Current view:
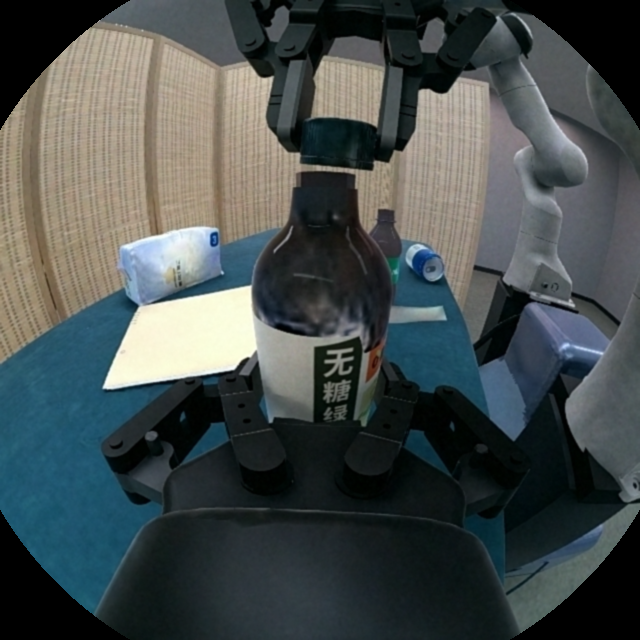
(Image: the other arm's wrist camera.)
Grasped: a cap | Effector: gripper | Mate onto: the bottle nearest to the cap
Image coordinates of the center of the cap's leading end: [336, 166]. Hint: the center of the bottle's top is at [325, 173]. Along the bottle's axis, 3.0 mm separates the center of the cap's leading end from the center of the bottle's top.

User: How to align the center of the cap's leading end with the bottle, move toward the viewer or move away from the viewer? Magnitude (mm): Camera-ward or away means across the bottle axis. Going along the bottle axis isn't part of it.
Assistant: Hard to tell from this view: somewhere between 5.0 mm toward and 20.0 mm away. I'd look again from closer, or from another side.
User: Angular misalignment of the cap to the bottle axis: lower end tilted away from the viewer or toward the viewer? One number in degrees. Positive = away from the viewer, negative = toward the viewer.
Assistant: 7
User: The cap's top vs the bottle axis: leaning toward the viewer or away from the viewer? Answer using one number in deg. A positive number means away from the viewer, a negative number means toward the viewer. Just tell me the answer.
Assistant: -7
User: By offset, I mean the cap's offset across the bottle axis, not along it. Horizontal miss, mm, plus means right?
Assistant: 4.1 mm
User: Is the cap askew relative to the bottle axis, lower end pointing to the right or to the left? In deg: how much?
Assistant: Left, 3°
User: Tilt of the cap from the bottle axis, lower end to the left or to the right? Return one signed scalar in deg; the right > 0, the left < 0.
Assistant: -3
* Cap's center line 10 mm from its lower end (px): [338, 143]
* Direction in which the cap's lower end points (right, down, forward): [-0.08, 0.81, 0.58]
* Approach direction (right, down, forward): [-0.03, 0.88, 0.48]
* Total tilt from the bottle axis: 7°
